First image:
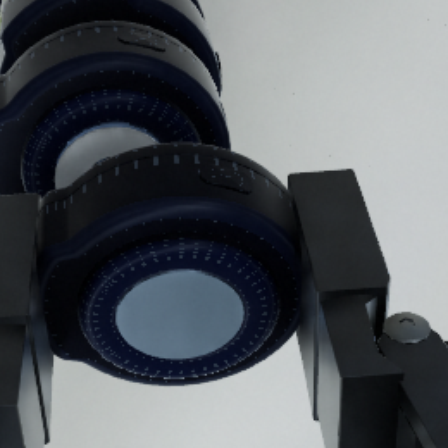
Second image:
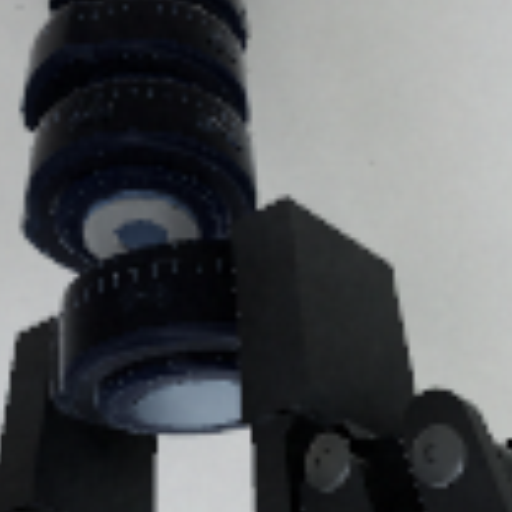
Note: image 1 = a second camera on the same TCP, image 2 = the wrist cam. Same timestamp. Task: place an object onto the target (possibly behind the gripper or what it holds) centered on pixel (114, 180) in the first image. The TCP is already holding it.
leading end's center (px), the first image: (166, 239)
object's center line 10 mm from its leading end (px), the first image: (170, 303)
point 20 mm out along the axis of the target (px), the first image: (125, 279)
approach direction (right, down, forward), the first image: [-0.11, -0.58, 0.81]
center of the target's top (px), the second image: (141, 237)
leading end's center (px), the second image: (185, 300)
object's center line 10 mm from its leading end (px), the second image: (192, 387)
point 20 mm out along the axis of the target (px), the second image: (135, 390)
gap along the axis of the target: 0.0100 m
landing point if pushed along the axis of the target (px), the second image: (184, 228)
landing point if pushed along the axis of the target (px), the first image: (158, 193)

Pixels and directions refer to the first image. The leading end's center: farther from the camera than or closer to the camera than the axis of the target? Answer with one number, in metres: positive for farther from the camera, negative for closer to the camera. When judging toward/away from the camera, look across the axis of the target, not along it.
0.0026

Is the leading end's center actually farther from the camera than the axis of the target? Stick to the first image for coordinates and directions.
yes

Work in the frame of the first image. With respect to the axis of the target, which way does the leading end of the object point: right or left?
right

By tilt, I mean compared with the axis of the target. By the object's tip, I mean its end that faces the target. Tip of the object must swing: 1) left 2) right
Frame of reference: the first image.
1

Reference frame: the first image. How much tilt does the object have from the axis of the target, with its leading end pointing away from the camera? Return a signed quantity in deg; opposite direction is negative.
-9

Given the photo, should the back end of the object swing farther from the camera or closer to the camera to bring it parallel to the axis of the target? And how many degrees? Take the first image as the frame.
closer, 9°

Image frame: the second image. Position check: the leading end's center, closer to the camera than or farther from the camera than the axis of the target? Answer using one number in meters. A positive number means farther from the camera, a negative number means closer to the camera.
-0.0020
